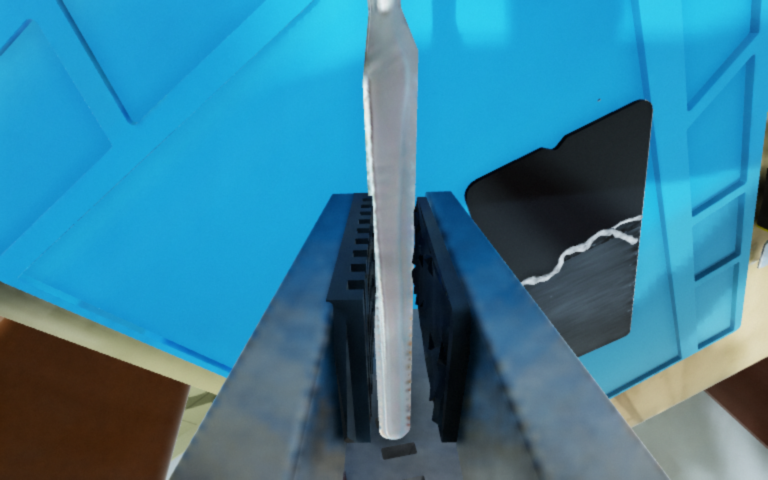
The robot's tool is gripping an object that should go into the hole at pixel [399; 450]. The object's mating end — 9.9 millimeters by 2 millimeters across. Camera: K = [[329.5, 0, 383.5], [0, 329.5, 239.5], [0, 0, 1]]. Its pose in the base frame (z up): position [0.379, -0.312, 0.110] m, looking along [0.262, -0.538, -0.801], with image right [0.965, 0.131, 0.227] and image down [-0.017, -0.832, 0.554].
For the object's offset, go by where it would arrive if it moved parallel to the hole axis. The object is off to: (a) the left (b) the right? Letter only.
a
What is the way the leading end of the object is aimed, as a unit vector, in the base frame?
[0.12, -0.98, 0.15]
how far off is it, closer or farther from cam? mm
farther, 2 mm
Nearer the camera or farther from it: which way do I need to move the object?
Nearer the camera.
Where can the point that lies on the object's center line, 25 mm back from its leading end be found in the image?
x=392, y=383
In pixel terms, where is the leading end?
x=393, y=437
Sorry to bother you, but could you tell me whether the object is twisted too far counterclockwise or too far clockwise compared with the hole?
Clockwise
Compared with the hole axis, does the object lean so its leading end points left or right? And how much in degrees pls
right, 10°
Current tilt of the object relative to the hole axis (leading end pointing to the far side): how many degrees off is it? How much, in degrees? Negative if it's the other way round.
-4
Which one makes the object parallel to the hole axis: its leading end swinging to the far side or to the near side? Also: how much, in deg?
far side, 4°
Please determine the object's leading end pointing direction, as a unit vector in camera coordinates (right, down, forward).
[0.02, 0.90, 0.44]
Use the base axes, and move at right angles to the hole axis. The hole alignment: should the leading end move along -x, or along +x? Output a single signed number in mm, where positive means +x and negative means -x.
1
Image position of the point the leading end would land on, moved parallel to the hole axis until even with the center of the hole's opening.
x=392, y=439
